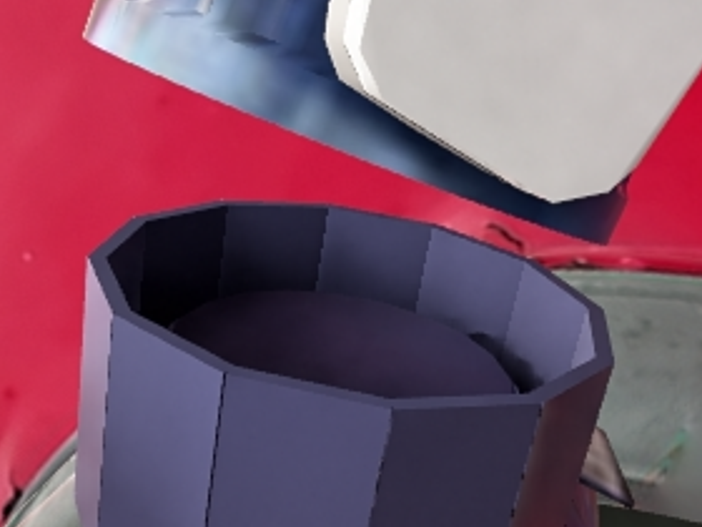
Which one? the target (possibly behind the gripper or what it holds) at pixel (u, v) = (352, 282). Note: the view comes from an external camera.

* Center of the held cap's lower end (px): (347, 138)
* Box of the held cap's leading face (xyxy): [84, 35, 606, 245]
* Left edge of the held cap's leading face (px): (92, 37)
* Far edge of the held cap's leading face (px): (343, 128)
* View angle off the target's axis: 69 deg
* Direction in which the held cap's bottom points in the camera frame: [-0.36, 0.90, 0.25]
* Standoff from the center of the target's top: 9 mm
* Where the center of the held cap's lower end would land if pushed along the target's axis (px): (332, 230)

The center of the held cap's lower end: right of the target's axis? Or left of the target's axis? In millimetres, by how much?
Left, 2 mm

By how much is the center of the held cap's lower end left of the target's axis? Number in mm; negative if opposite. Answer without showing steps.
2

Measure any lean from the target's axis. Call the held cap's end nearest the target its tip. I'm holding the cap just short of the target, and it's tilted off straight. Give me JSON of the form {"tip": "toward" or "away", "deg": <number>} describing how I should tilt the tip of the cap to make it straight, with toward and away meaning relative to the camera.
{"tip": "away", "deg": 11}

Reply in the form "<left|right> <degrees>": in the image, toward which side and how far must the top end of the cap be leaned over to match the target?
left 12

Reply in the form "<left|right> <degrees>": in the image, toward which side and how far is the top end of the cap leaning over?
right 12

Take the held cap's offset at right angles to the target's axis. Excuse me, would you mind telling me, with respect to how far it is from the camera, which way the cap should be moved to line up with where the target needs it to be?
Nearer the camera

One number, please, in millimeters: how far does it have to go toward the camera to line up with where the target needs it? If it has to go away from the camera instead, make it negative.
+13 mm
